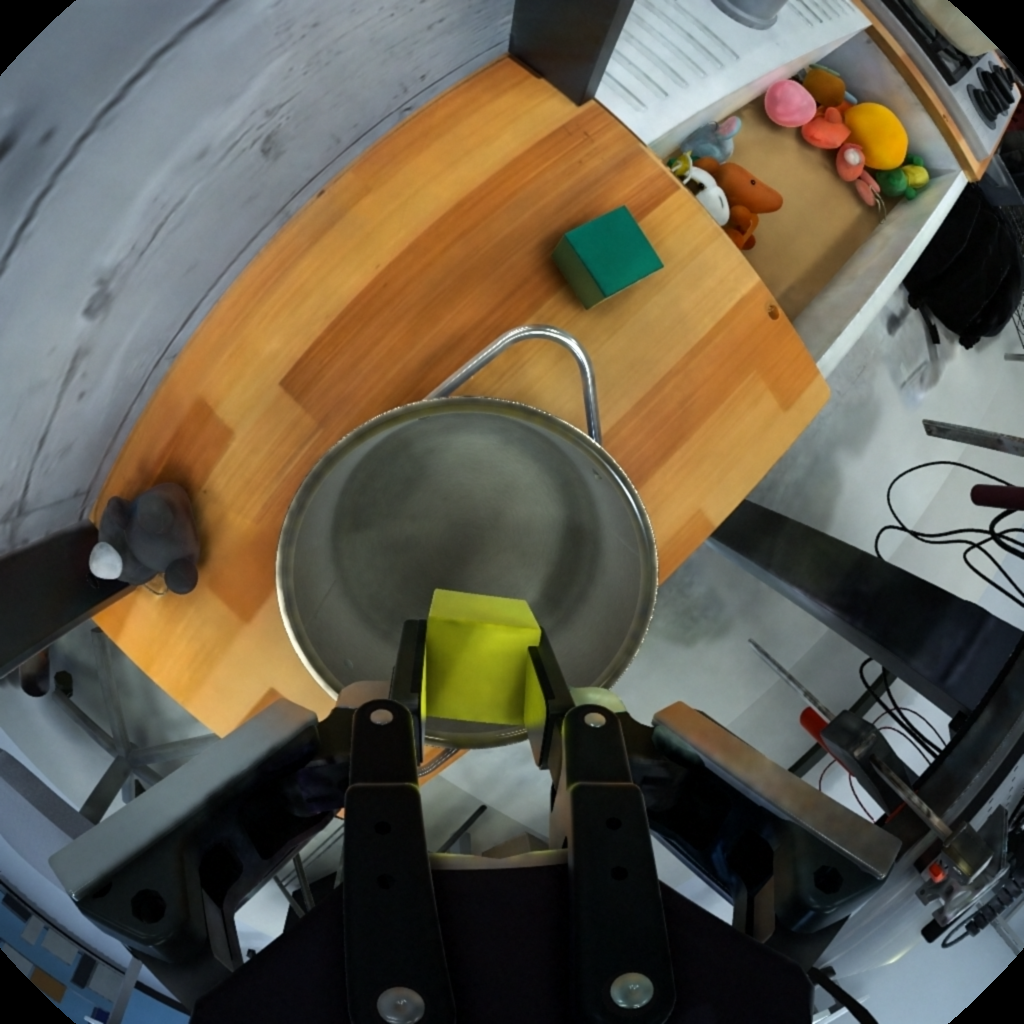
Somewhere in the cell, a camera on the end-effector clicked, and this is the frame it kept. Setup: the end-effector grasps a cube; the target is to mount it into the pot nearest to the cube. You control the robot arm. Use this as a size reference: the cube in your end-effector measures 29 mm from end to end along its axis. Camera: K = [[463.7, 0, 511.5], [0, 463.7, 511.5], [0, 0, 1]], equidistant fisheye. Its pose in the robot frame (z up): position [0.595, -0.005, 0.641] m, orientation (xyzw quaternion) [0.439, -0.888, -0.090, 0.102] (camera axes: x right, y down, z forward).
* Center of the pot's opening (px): (467, 602)
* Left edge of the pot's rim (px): (284, 605)
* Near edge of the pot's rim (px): (461, 403)
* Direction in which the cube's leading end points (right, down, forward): [-0.11, -0.08, 0.99]
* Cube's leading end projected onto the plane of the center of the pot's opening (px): (474, 629)
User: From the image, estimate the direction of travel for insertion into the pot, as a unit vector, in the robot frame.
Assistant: [0.00, 0.00, -1.00]
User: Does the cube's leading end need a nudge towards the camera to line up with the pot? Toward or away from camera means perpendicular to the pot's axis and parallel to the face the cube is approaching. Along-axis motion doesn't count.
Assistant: Yes
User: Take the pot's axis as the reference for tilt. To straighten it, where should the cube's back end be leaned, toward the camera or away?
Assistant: It should be leaned away from the camera.
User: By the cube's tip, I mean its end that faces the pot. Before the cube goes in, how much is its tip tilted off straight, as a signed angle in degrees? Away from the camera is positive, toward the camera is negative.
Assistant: +10°
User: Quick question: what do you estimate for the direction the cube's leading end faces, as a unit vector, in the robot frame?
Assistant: [-0.14, 0.11, -0.98]
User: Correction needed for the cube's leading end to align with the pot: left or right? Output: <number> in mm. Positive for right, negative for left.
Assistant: -1.6
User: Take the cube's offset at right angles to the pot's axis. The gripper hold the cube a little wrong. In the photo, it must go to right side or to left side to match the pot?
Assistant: Left side
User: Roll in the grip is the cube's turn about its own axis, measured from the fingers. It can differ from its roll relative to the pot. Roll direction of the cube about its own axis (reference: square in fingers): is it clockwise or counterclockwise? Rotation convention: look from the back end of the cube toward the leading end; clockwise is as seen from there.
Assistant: Clockwise
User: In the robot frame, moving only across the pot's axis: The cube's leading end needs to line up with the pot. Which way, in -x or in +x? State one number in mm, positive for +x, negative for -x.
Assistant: +8.8
